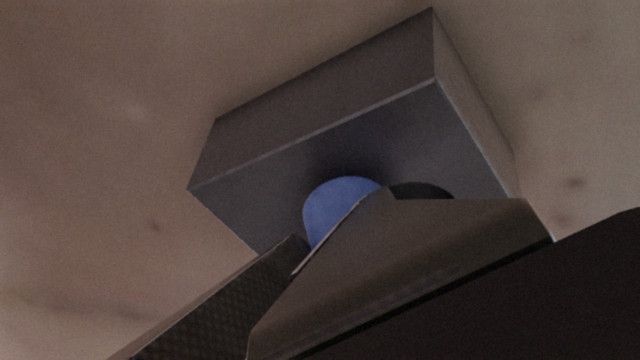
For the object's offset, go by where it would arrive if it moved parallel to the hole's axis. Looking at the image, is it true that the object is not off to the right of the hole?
Yes

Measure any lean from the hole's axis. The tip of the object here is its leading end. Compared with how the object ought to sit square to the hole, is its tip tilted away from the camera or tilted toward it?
Away from the camera

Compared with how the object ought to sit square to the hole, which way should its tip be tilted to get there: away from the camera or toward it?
Toward it

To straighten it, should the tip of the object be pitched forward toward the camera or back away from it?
The tip should be pitched forward toward the camera.

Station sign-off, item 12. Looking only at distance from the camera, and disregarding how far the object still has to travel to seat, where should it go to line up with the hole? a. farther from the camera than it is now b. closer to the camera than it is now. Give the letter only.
a

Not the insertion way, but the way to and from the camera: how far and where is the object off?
4.8 mm too close to the camera

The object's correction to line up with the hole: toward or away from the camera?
Away

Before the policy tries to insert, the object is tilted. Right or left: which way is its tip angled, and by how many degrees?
Left, 13 degrees

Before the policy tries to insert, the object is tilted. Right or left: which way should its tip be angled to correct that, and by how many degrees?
Right, 13 degrees

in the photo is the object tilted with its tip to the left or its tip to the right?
left
